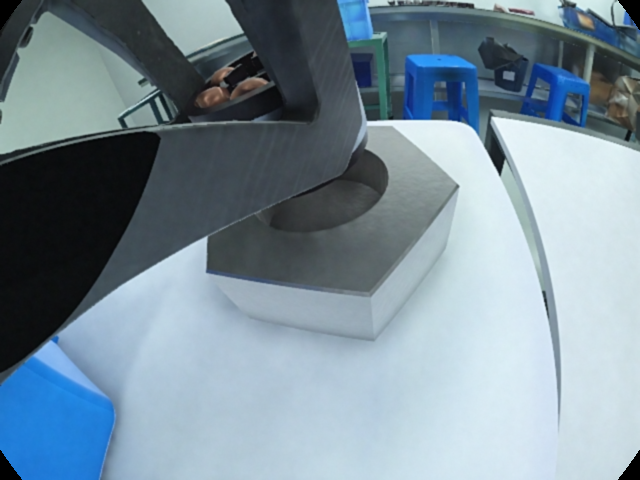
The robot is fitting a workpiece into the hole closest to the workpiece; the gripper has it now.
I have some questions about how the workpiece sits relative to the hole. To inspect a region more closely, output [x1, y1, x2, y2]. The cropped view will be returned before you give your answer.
[150, 20, 420, 290]
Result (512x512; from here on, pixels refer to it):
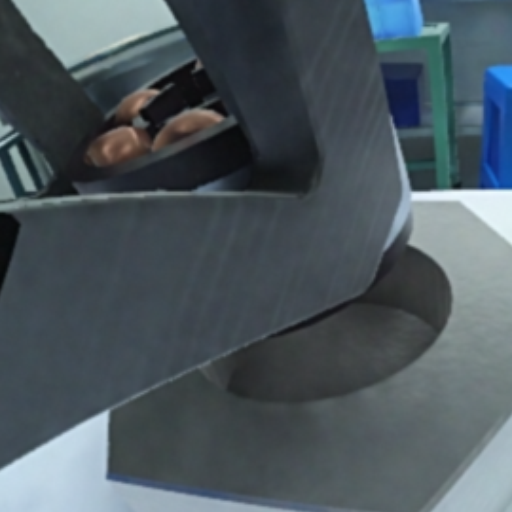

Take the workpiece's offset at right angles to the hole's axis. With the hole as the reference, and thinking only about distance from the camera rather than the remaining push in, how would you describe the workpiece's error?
Further from the camera than the target

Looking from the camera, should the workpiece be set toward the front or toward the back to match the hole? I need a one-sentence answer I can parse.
It should be set toward the front.

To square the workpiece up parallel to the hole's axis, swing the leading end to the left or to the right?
Left

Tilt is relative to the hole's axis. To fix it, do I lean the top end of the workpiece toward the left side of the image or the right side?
Right side

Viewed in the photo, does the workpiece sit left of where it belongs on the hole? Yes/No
Yes

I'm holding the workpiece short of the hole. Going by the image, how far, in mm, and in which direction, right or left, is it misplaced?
2.0 mm, left

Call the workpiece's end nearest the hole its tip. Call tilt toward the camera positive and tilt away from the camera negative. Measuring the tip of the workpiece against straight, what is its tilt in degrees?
-8°

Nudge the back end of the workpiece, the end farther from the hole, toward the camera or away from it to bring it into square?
Away from it

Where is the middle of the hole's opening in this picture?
(317,302)

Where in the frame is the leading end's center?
(283,238)

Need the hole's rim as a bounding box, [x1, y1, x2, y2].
[191, 235, 452, 403]

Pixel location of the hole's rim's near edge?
(344,395)

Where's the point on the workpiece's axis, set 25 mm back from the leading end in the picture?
(199,75)

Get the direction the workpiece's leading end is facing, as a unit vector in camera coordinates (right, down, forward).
[0.32, 0.49, 0.81]

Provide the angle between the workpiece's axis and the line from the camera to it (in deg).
56°

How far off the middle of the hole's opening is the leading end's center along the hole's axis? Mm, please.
10.8 mm

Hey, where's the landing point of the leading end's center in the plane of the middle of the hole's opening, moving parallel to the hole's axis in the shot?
(302,302)

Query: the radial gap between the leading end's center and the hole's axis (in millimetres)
2.3 mm
